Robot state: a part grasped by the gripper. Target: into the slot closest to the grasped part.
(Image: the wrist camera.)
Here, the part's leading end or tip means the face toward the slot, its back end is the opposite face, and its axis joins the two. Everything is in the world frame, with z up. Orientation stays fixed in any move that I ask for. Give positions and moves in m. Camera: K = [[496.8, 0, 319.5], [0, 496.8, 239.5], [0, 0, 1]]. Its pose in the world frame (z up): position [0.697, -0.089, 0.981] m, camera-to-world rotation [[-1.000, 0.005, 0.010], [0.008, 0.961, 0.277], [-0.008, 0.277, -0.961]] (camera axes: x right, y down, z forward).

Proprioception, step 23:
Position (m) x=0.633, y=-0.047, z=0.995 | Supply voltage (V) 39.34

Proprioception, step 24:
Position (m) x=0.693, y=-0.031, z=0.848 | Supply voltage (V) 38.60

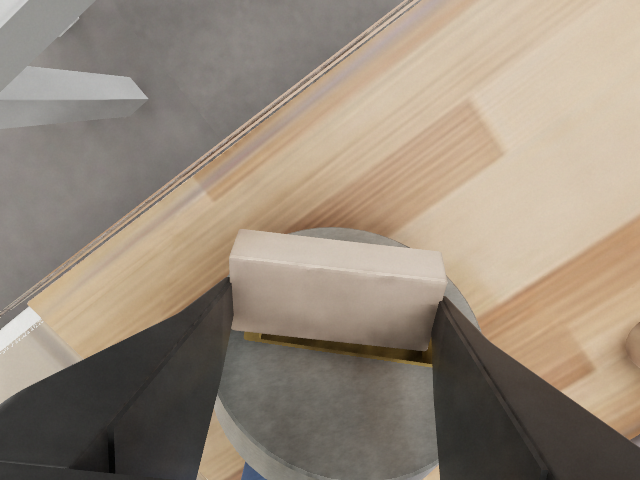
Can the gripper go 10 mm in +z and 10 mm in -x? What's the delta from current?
x=-0.010, y=0.000, z=0.010
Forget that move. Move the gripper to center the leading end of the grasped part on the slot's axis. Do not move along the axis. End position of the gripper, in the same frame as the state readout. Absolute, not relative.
x=0.684, y=-0.033, z=0.843
